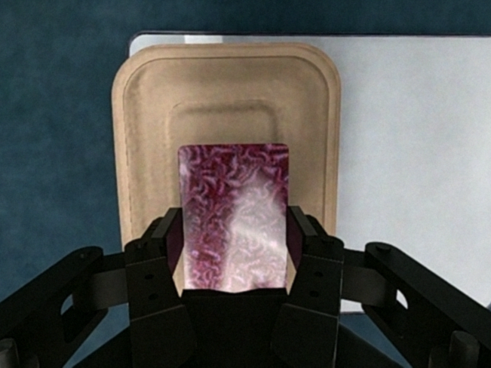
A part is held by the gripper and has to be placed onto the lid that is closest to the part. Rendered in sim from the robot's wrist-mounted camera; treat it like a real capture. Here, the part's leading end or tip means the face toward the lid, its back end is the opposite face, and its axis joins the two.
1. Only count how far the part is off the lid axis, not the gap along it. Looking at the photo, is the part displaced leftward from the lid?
No

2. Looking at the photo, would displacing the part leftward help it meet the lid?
Yes

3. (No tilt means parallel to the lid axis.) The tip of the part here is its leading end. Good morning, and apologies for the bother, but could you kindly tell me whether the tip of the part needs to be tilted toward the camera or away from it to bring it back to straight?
Away

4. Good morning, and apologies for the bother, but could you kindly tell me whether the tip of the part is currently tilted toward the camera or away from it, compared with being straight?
Toward

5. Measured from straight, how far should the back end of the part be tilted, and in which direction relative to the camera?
2°, toward the camera
